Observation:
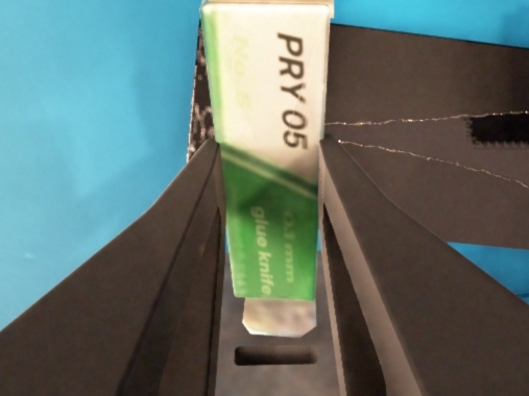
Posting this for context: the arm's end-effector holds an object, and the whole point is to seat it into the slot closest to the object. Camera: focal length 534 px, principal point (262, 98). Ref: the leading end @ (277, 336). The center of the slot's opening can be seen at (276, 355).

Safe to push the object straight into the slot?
No. Tilt the object's back end 9° away from the camera, pivoting on its leading end. Turn it 3° counterclockwise, as seen from its back end. Move the object 3 mm toward the camera. Then push it straight in.
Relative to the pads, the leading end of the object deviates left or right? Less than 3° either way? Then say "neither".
neither
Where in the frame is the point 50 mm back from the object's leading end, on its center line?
(275, 206)
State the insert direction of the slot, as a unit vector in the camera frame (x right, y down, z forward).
[0.02, 0.92, 0.40]
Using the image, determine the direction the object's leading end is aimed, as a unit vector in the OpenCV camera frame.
[0.02, 0.84, 0.55]
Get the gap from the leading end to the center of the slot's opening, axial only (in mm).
4 mm
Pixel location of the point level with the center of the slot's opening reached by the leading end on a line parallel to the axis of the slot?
(277, 347)
